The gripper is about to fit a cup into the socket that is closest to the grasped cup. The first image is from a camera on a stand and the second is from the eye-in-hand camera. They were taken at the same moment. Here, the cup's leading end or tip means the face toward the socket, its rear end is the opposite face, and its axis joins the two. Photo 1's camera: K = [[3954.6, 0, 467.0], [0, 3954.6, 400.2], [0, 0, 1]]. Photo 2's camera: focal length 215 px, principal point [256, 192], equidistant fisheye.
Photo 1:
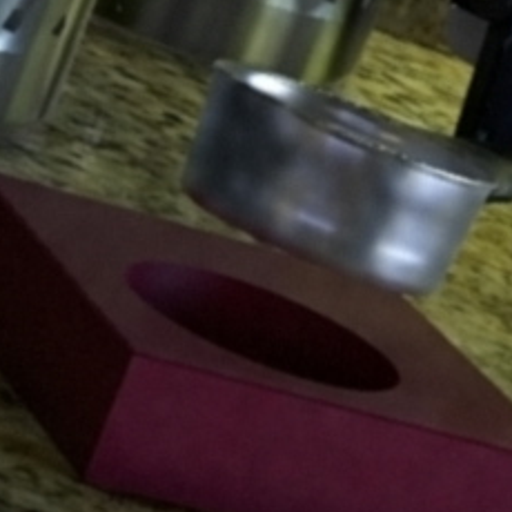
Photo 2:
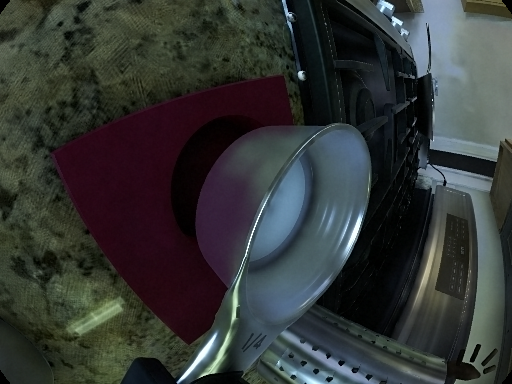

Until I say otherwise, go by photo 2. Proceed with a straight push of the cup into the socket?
Not yet. Tilt the cup's rear end 5° up in the image, pivoting on its leading end. Move the cup 3.8 mm up in the image and 0.7 mm away from the camera. Then push it straight in.
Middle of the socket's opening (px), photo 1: [262, 325]
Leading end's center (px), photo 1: [305, 242]
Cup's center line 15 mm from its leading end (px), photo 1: [336, 172]
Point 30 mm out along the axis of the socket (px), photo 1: [320, 184]
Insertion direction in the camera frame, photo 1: [-0.38, 0.89, 0.24]
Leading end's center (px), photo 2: [265, 206]
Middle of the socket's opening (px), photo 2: [238, 186]
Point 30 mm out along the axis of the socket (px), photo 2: [298, 204]
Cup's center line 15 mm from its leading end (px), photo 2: [299, 222]
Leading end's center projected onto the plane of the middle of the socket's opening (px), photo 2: [234, 195]
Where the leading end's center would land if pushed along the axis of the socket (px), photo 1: [272, 324]
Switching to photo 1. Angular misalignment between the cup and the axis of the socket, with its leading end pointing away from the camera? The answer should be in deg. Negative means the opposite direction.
-5
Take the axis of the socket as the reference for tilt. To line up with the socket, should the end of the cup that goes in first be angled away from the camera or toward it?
away
